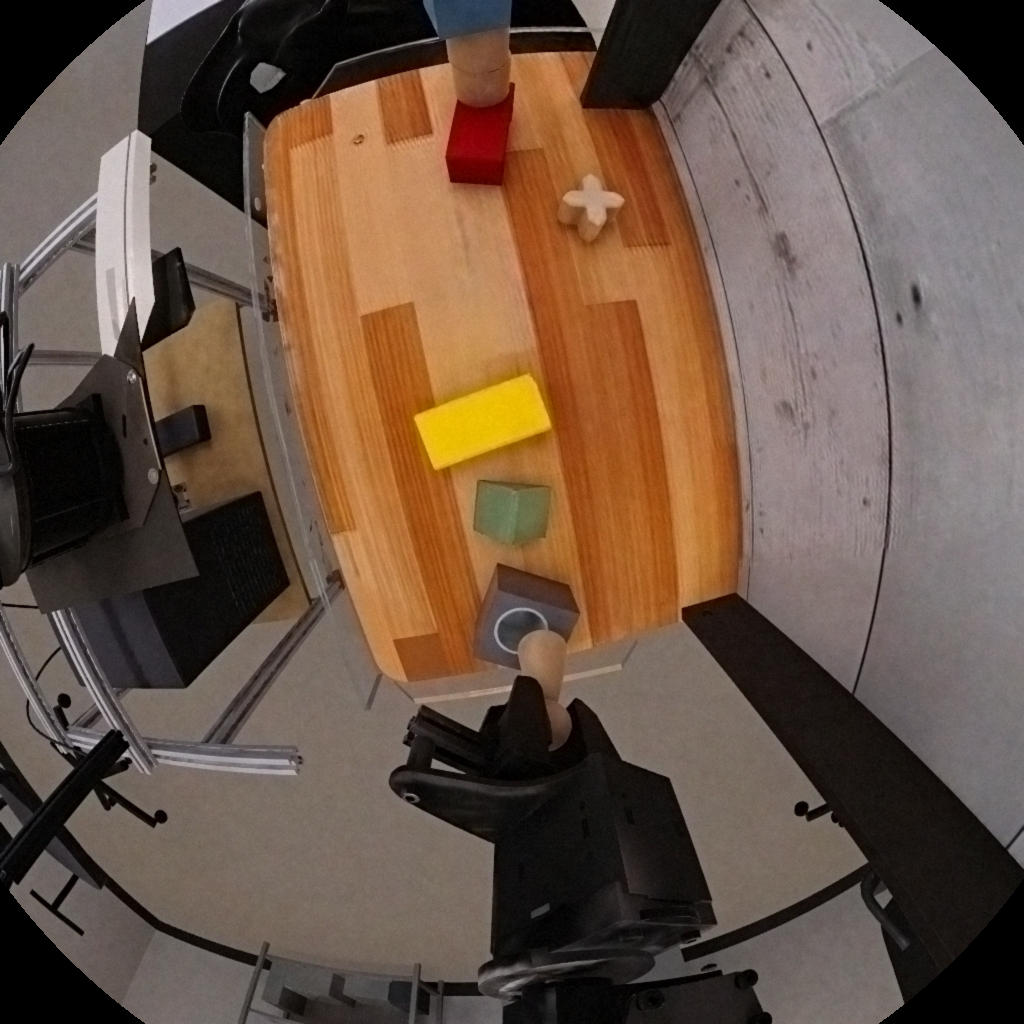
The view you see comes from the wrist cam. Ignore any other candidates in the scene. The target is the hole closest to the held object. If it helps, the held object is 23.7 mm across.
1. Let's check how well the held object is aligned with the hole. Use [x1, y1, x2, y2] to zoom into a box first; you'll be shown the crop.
[470, 570, 610, 710]
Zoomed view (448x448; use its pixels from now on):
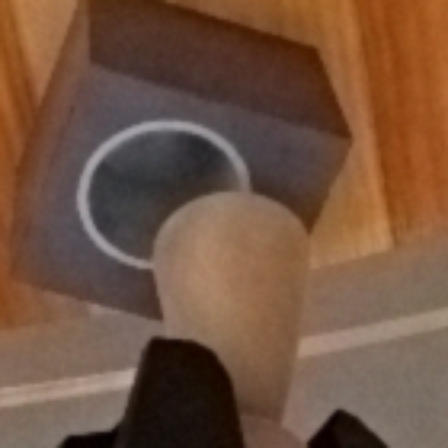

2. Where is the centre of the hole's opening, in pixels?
[164, 197]

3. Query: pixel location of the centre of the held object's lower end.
[232, 256]

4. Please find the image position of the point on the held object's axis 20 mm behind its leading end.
[235, 340]

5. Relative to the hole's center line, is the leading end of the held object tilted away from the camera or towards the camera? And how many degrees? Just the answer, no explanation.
3° towards

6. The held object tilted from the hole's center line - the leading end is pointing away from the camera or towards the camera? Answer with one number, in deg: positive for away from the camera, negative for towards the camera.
-3

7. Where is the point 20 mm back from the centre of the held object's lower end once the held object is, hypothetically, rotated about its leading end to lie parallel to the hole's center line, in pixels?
[246, 332]

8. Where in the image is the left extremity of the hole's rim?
[88, 208]

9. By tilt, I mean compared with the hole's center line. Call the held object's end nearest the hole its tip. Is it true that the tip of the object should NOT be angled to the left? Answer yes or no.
no

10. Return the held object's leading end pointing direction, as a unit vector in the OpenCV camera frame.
[0.04, -0.30, 0.95]

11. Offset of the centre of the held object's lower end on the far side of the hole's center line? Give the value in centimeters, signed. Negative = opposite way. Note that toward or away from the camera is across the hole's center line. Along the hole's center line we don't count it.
+0.16

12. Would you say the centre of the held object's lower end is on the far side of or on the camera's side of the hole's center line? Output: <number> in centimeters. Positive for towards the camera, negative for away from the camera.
-0.16

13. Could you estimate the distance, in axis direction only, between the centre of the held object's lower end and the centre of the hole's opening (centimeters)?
1.82

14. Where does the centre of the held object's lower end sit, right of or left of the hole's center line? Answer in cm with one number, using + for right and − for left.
+0.88

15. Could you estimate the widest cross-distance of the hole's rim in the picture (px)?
154

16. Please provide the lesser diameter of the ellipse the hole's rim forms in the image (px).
132

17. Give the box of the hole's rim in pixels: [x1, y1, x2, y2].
[87, 129, 241, 262]

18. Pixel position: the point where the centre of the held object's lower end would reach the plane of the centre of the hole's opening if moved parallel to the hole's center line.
[220, 197]

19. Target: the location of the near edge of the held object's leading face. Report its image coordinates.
[222, 191]

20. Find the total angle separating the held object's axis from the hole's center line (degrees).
6
